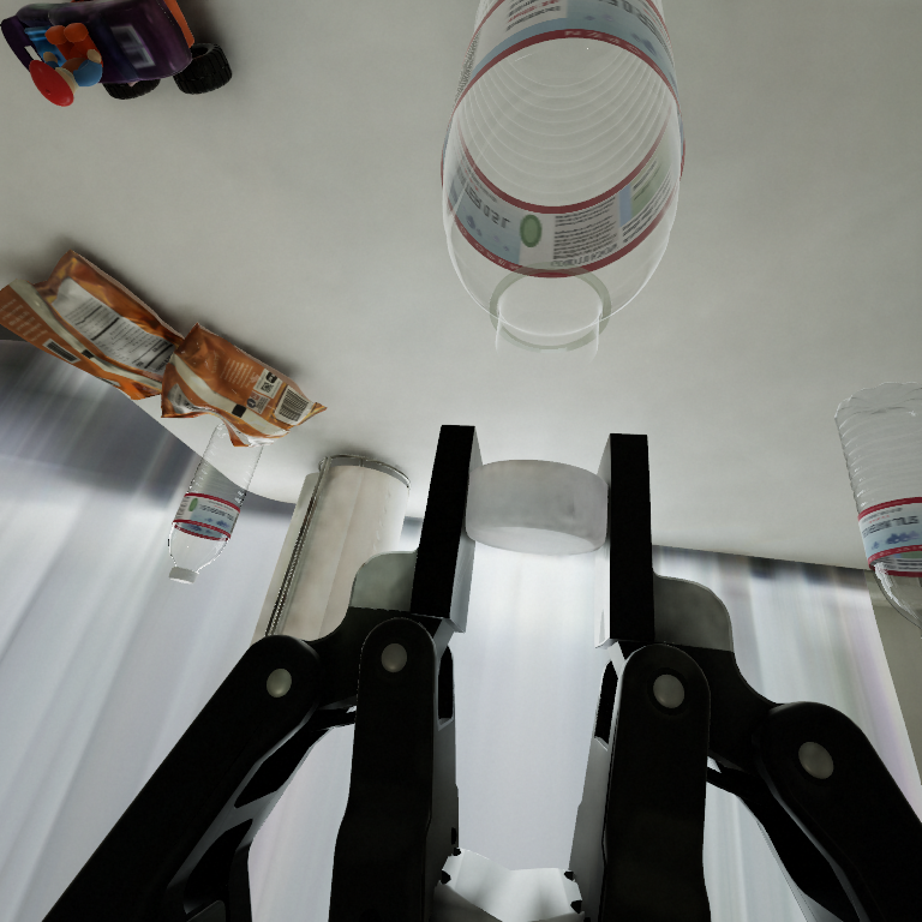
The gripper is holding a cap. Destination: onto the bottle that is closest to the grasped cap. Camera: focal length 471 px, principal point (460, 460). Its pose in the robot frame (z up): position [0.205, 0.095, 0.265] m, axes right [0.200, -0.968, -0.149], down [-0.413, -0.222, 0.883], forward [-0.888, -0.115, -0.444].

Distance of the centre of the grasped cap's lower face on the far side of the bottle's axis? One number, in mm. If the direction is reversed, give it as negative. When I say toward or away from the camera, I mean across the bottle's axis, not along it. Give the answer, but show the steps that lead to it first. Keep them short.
Leading end at (536, 485), bottle at (545, 347)
Gap along the axis ≈ 31.0 mm
Pushed straight on, it lands at (546, 364)
Its miss has a component of 16.4 px further from the camera
Scale that way ≈ 2.91 px/mm
Offset = 16.4 / 2.91 = 5.6 mm
Final answer: 5.6
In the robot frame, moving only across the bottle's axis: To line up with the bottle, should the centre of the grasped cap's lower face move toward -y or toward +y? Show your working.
Move to the right ≈ -0.6 mm, along [0.30, -0.95, 0.00]
Move further from the camera ≈ -5.7 mm, along [-0.95, -0.30, 0.00]
y: -0.6 × -0.95 + -5.7 × -0.3 = 2.3 mm
Final answer: +y
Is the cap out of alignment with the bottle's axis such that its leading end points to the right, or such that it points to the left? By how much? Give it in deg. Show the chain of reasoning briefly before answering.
Leading end at (536, 485)
10 mm back along its center line: (532, 533)
If it were straight, that would be at (532, 532)
The difference has a component of 0.6 px to the right
At about 5.22 px/mm, that's 0.6 / 5.22 = 0.1 mm
Its rear end leans asin(0.1 / 10) = 1° that way, so its leading end points to the left
Final answer: Left, 1 degree
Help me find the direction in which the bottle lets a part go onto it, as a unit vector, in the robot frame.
[0.00, 0.00, -1.00]
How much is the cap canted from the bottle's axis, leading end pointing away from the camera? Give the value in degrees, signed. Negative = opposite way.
-5
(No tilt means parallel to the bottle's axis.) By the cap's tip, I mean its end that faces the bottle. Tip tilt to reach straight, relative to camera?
5° away from the camera.
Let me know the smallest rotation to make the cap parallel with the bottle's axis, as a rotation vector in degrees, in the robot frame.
[-2, 5, 0]
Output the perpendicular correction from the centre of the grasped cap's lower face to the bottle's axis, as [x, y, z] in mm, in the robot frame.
[5.2, 2.3, 0.0]
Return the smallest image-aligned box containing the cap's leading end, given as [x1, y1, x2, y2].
[466, 458, 609, 506]
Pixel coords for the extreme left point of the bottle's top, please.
(494, 345)
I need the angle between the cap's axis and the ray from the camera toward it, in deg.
71 degrees
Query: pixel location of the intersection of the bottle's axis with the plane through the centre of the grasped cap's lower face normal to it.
(534, 472)
